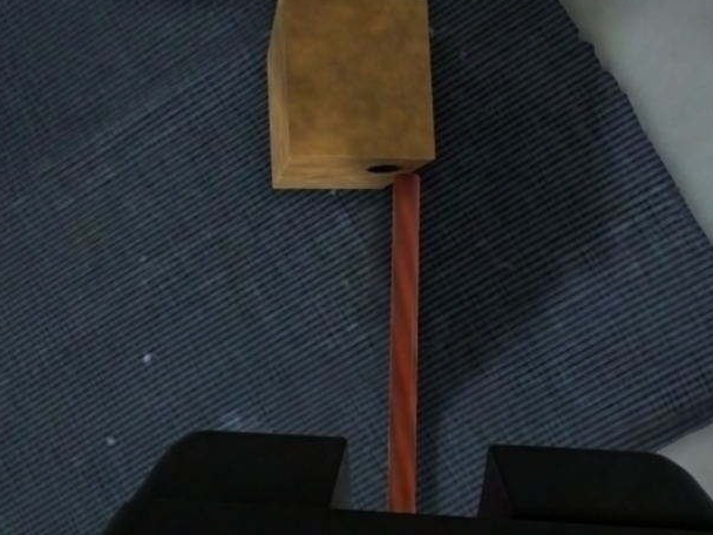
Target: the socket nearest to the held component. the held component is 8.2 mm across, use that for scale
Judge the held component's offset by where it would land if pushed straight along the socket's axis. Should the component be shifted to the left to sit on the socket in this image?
Yes

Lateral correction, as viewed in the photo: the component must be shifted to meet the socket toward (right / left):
Left

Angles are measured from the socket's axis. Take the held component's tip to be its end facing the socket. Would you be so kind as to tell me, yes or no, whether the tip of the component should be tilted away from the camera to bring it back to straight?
No
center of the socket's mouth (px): (384, 169)
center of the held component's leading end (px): (406, 176)
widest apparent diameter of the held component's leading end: 26 px
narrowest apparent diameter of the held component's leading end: 7 px
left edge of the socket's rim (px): (368, 170)
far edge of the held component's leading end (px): (406, 179)
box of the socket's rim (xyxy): [367, 165, 401, 172]
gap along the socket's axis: 2.7 mm
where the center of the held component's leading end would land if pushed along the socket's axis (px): (406, 168)
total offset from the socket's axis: 7.0 mm
